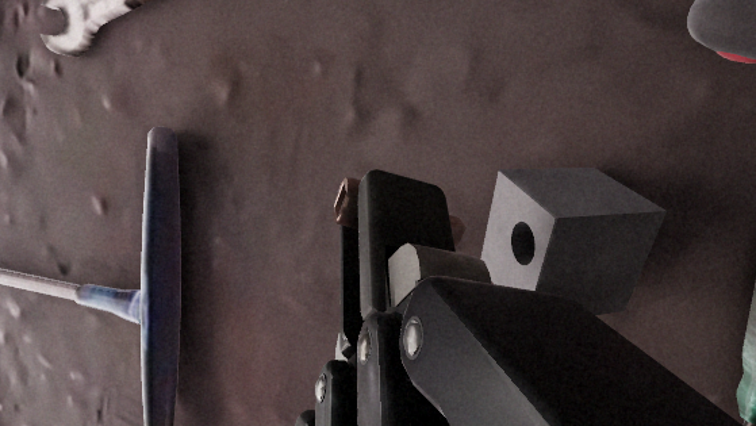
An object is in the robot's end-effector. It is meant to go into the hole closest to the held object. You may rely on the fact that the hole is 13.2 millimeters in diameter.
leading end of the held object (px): x=458, y=232
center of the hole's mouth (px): x=522, y=243
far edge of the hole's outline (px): x=511, y=244
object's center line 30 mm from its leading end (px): x=355, y=203
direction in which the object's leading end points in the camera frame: [0.88, 0.24, 0.41]
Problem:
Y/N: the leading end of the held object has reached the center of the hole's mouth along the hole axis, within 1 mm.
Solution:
no
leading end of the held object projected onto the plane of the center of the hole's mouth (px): x=525, y=227
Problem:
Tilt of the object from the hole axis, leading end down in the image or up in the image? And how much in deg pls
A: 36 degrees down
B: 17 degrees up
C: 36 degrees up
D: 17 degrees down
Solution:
D
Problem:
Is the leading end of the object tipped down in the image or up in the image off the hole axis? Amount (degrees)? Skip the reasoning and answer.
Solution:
down, 17 degrees
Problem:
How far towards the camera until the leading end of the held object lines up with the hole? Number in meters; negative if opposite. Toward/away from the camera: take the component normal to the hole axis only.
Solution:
-0.0026
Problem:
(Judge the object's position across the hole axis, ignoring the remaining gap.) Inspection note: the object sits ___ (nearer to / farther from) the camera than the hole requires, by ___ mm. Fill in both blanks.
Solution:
Nearer to, 2.6 mm
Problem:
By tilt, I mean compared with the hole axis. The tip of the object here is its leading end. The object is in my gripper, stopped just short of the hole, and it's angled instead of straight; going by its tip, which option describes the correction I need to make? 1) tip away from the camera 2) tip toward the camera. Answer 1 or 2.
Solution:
2
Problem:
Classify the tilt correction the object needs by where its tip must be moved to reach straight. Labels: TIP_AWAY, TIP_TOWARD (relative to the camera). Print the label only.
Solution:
TIP_TOWARD
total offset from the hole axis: 0.0054 m
